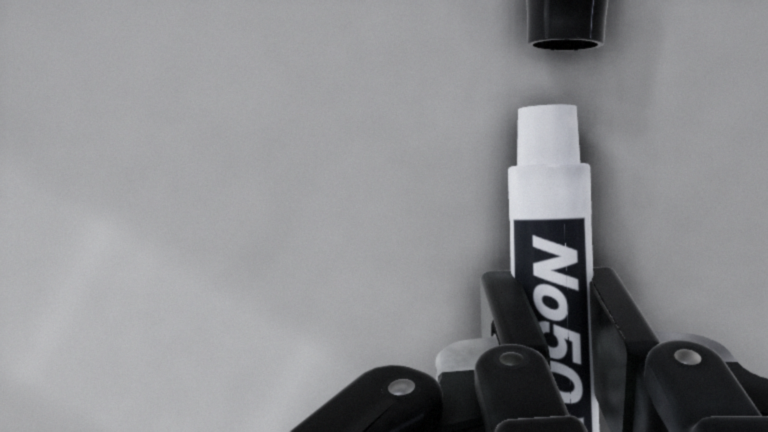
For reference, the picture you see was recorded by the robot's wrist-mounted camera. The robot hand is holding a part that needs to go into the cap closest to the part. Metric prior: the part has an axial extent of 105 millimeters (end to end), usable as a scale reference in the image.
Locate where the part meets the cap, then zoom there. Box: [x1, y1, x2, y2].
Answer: [350, 10, 690, 350]
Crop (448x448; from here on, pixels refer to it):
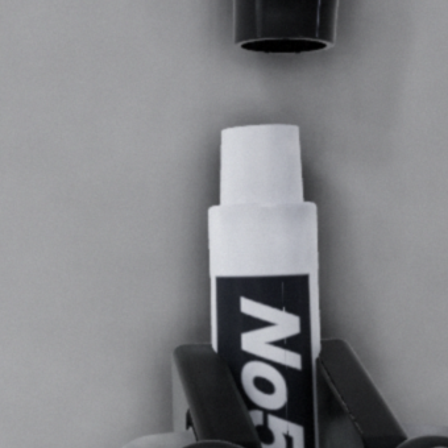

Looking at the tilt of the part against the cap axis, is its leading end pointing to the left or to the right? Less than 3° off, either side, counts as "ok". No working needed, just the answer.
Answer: left

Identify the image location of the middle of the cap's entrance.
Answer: x=283, y=46

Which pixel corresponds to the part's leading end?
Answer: x=259, y=129

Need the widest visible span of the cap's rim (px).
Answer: 86 px

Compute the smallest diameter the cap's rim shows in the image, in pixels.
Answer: 14 px

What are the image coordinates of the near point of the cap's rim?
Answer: x=284, y=38

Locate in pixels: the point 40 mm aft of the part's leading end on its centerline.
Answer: x=266, y=379

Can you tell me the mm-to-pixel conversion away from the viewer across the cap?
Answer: 1.1

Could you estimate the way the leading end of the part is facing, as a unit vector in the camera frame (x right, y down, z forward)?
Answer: [-0.03, -1.00, -0.02]

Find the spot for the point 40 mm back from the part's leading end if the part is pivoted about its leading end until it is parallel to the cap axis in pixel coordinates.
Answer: x=249, y=378

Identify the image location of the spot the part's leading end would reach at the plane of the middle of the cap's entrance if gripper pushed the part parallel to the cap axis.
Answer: x=263, y=46

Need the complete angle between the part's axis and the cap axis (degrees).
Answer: 4°
